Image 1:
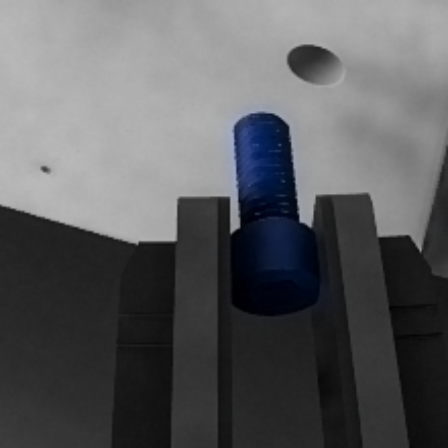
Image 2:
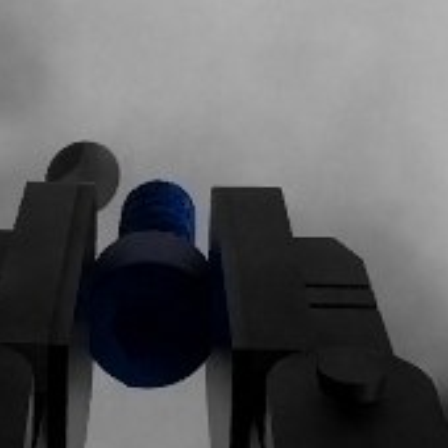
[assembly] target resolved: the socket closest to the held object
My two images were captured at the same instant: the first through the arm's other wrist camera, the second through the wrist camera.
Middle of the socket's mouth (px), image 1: [315, 66]
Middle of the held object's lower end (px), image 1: [261, 129]
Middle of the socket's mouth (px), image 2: [82, 179]
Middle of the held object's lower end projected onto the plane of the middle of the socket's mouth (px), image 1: [289, 59]

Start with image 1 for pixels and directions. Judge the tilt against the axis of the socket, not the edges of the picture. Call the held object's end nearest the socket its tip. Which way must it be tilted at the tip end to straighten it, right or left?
right

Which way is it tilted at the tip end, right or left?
left
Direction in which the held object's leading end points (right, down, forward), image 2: [0.03, -0.16, 0.99]
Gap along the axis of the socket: 14 mm
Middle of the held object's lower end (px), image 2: [158, 214]
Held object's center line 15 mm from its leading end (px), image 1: [268, 213]
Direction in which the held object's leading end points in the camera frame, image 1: [-0.06, -0.79, 0.61]
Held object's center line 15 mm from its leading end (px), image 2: [153, 270]

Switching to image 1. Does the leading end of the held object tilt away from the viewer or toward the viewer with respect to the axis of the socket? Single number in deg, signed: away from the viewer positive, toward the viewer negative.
7

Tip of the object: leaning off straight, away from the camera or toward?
Away
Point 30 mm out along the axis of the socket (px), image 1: [256, 223]
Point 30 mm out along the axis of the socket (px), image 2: [170, 267]
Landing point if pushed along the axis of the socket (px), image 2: [117, 176]
